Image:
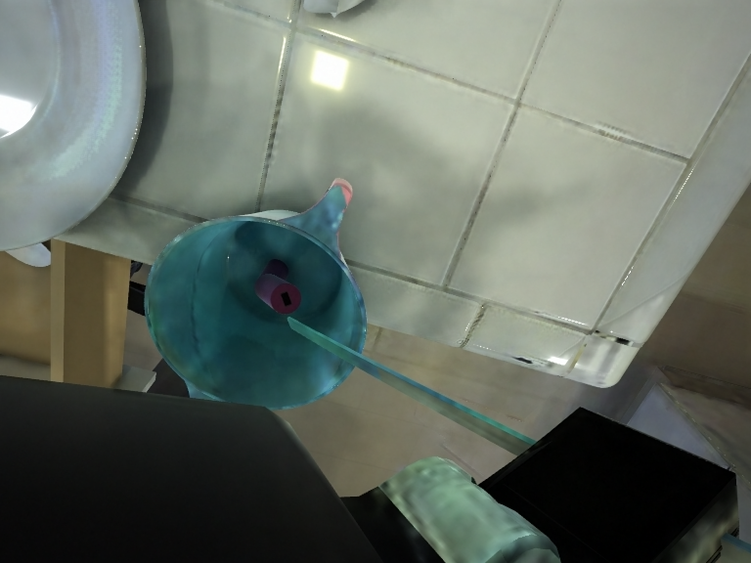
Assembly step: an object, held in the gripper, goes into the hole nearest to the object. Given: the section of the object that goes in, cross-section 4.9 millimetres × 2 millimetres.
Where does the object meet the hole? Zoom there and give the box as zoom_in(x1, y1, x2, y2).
zoom_in(260, 250, 370, 360)
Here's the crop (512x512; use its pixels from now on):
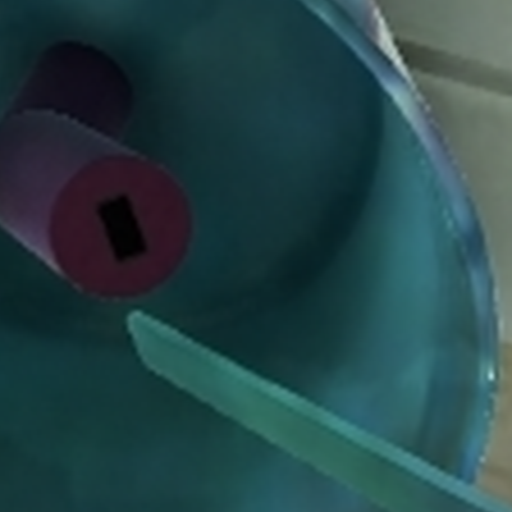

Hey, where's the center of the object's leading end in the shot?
(140, 337)

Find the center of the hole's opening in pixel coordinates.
(122, 228)

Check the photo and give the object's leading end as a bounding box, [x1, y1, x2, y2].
[124, 309, 156, 365]

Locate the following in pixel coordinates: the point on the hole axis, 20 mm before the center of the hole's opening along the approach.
(182, 267)

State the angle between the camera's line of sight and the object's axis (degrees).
24

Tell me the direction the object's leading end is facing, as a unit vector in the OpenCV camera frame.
[-0.53, -0.11, 0.84]

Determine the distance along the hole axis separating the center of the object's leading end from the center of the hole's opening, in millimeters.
30.5

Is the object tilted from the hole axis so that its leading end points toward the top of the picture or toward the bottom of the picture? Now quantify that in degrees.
1° down

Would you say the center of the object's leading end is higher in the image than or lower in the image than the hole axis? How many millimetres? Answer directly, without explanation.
3.2 mm lower

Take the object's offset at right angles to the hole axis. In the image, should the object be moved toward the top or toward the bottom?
Top

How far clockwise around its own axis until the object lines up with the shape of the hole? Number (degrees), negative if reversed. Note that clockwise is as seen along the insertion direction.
1

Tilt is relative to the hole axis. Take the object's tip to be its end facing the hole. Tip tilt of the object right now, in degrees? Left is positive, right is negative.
+6°
